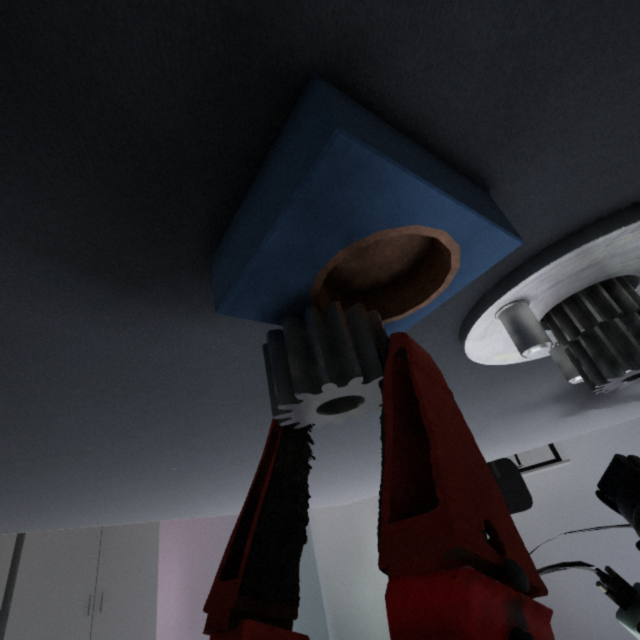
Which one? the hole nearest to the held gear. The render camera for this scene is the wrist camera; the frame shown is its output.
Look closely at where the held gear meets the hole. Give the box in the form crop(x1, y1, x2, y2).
crop(180, 120, 550, 490)
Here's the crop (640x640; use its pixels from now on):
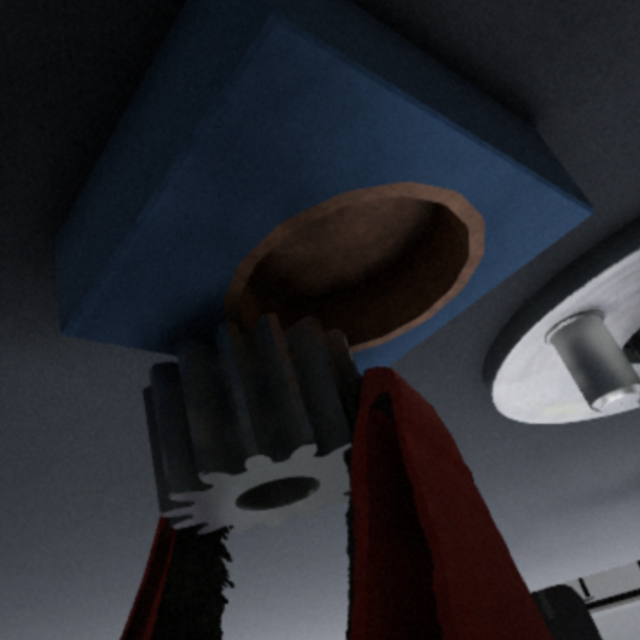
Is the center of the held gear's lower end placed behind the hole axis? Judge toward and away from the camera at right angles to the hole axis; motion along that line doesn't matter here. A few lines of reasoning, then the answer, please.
Leading end at (248, 375), hole at (354, 286)
Gap along the axis ≈ 3.6 mm
Pushed straight in, it lands at (244, 360)
Its miss has a component of 37.0 px away from the viewer
Scale that way ≈ 2.78 px/mm
Offset = 37.0 / 2.78 = 13.3 mm
=> yes
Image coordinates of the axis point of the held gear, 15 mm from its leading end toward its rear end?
(265, 443)
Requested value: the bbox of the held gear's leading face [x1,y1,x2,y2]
[142, 312, 349, 424]
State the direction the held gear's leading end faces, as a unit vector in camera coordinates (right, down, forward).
[-0.21, -0.82, 0.53]
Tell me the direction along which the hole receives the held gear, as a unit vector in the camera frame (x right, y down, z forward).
[-0.21, -0.82, 0.53]
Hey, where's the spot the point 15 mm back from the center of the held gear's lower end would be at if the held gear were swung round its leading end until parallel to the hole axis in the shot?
(265, 442)
